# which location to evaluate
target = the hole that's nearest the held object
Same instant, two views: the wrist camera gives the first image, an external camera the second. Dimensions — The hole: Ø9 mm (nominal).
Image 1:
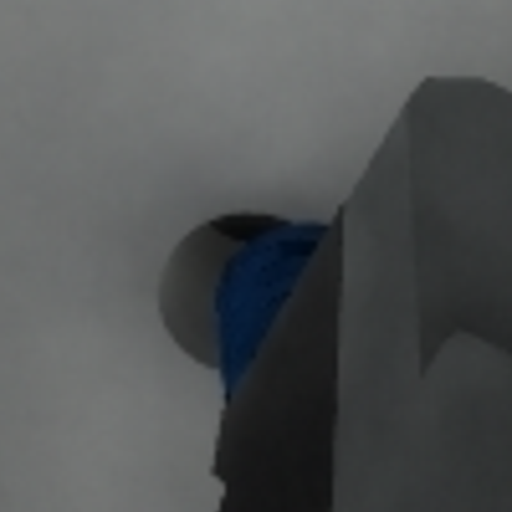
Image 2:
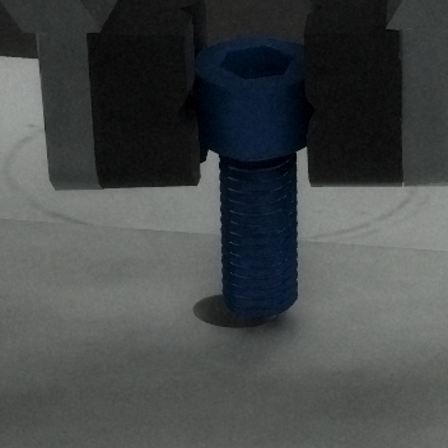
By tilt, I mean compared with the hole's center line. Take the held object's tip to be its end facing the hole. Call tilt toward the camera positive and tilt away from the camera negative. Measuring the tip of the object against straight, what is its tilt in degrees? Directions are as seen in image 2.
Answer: -9°
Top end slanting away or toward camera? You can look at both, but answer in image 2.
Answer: toward
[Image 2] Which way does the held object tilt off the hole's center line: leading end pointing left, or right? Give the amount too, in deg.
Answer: right, 4 deg
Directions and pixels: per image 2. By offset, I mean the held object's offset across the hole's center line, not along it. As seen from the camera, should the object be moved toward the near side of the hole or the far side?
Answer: far
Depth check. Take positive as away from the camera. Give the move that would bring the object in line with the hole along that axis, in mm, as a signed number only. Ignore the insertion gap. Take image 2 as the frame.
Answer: +2
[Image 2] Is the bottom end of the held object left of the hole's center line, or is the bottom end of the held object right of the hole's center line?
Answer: right
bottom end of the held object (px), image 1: x=299, y=288
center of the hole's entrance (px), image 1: x=248, y=296
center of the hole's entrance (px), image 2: x=234, y=309
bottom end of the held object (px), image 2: x=260, y=297
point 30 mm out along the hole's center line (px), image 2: x=249, y=47
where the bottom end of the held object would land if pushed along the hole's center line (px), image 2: x=259, y=317
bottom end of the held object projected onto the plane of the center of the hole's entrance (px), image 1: x=300, y=264
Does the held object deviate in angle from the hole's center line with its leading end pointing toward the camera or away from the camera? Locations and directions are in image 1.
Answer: toward
